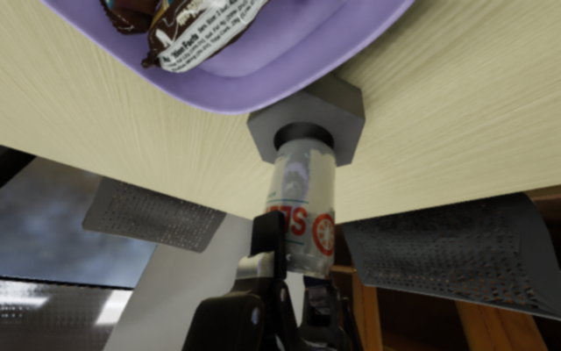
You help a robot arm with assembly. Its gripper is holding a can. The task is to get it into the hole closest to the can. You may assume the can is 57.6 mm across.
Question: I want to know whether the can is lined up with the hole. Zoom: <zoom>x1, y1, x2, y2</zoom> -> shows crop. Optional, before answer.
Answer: <zoom>160, 50, 430, 320</zoom>
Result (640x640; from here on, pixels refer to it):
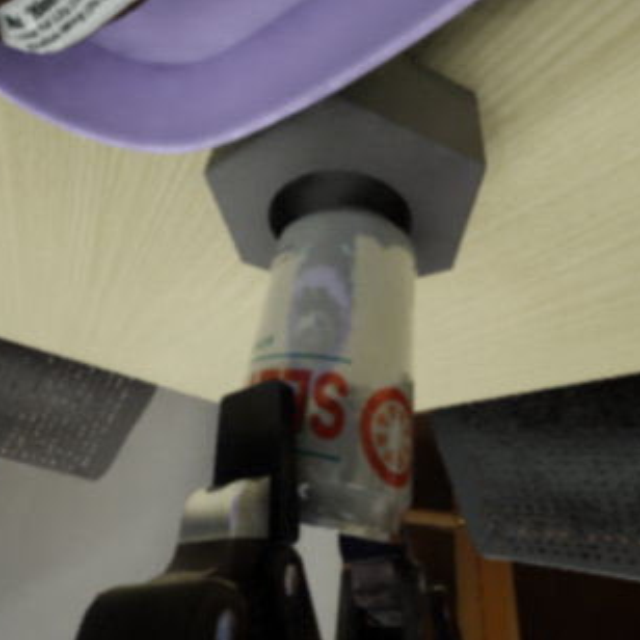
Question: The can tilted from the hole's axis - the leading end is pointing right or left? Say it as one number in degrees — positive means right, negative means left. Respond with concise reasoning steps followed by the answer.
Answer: Leading end at (346, 243)
50 mm back along its center line: (331, 351)
If it were straight, that would be at (335, 351)
The difference has a component of 3.5 px left
At about 2.78 px/mm, that's 3.5 / 2.78 = 1.3 mm
Its back end leans asin(1.3 / 50) = 1° that way, so its leading end points right
Answer: 1
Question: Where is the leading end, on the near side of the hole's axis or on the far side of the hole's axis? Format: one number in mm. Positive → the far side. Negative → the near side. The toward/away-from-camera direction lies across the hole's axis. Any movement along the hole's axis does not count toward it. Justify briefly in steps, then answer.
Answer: Leading end at (346, 243), hole at (337, 226)
Gap along the axis ≈ 2.1 mm
Pushed straight in, it lands at (346, 239)
Its miss has a component of 12.4 px to the far side
Scale that way ≈ 1.56 px/mm
Offset = 12.4 / 1.56 = 7.9 mm
Answer: 7.9
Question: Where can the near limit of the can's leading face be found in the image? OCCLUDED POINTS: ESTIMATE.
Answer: (351, 204)
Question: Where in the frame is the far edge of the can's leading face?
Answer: (342, 273)
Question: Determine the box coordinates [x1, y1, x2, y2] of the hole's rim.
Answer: [268, 170, 411, 267]
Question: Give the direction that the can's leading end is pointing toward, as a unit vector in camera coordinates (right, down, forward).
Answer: [0.18, -0.86, 0.48]
